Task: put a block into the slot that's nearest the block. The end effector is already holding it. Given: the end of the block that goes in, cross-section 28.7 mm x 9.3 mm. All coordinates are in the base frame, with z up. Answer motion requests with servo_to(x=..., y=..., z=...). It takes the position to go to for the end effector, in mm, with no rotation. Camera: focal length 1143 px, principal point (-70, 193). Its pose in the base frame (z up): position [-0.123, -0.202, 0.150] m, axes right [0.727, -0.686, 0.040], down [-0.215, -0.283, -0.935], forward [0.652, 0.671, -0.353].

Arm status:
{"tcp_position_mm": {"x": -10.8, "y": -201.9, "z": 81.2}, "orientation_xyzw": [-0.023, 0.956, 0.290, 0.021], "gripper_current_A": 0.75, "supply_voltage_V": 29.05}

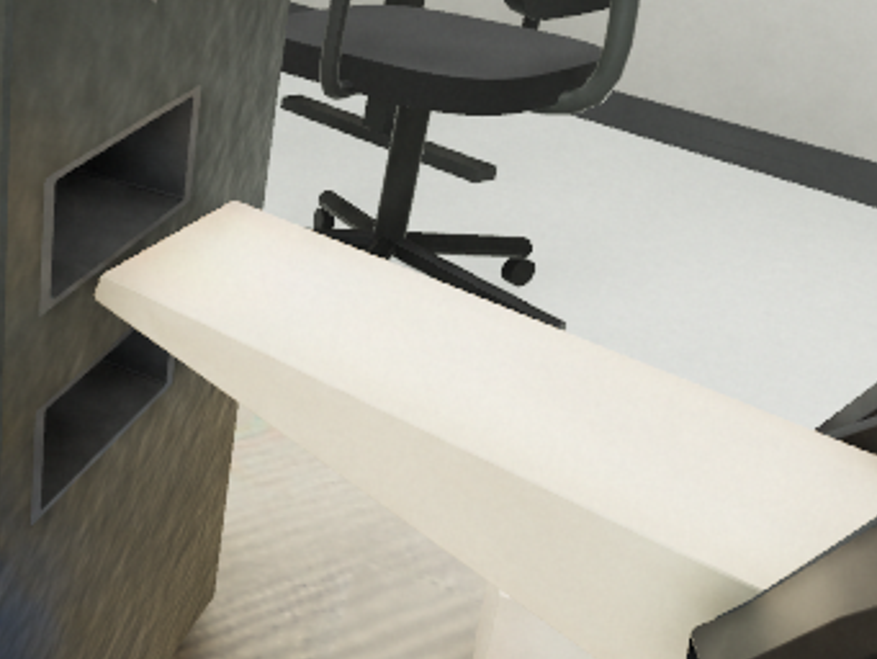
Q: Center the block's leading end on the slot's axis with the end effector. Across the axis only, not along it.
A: servo_to(x=-12.0, y=-202.1, z=87.1)
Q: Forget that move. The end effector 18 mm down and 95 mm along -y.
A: servo_to(x=-10.8, y=-296.9, z=63.2)
